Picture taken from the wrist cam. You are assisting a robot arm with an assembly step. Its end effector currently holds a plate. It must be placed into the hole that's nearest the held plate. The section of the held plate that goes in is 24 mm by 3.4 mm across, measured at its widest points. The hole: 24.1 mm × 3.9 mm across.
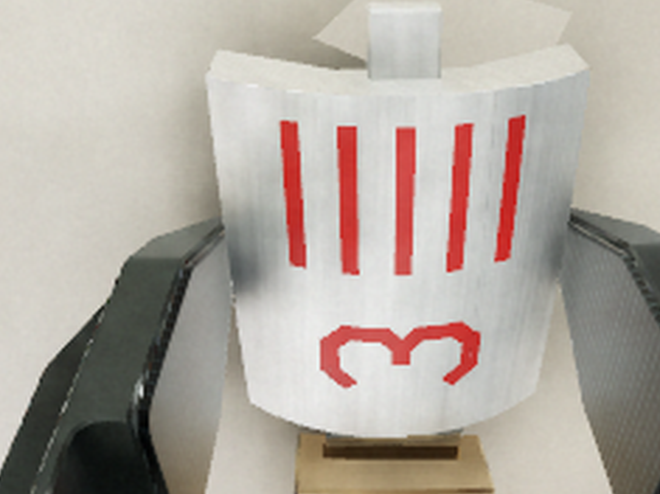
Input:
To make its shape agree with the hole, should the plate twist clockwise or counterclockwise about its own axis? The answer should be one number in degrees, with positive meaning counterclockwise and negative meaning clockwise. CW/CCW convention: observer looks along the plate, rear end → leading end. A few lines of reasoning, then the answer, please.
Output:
Across its leading end, its midline runs from (326, 440) to (460, 435)
Matched to the hole, that would run from (326, 440) to (460, 434)
So it's rolled about 1° clockwise
So: 1

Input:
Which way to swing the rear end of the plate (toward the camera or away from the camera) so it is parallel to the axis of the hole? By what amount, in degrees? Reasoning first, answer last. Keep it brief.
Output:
If it were straight, the plate would be seen about 52° from end-on
It's seen about 39° from end-on
Its rear end leans 52 - 39 = 13° toward the camera, so its leading end points away from the camera
So: away, 13°

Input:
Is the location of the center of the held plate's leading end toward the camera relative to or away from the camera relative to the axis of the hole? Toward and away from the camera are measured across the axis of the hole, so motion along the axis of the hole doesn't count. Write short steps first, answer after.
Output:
Leading end at (393, 438), hole at (392, 452)
Gap along the axis ≈ 1.6 mm
Pushed straight in, it lands at (392, 445)
Its miss has a component of 7.1 px away from the camera
Scale that way ≈ 3.39 px/mm
Offset = 7.1 / 3.39 = 2.1 mm
So: away

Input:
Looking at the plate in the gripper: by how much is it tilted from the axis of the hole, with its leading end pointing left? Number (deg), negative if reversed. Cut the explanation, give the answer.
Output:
-2
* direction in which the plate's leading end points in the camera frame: [0.03, 0.89, 0.46]
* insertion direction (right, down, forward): [-0.04, 0.97, 0.25]
